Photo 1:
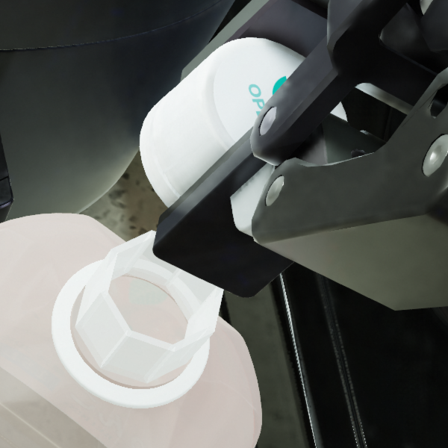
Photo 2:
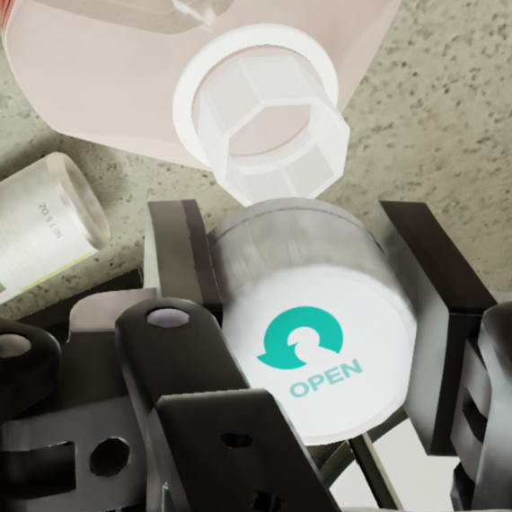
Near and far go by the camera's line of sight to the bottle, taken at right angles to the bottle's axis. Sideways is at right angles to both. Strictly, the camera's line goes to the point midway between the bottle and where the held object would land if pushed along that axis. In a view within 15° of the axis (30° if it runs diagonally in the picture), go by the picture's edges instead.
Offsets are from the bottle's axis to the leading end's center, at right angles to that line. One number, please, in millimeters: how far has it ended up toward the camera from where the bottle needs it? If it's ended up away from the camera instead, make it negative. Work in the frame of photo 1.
-7.1 mm
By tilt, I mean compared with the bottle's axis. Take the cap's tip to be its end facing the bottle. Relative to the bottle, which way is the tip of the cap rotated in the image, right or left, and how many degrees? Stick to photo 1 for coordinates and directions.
Left, 5 degrees
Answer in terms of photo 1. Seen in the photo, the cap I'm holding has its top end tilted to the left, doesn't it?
No
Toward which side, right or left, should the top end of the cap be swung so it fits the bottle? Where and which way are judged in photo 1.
left
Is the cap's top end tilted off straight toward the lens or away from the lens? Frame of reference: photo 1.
Away from the lens, 11 degrees.
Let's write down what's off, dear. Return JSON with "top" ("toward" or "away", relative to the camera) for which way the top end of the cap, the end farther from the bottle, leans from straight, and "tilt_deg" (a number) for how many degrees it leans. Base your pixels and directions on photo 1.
{"top": "away", "tilt_deg": 11}
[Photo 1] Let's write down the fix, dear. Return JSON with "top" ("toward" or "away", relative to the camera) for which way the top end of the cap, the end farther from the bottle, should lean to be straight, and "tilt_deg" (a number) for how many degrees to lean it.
{"top": "toward", "tilt_deg": 11}
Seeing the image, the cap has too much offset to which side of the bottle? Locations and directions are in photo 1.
The left
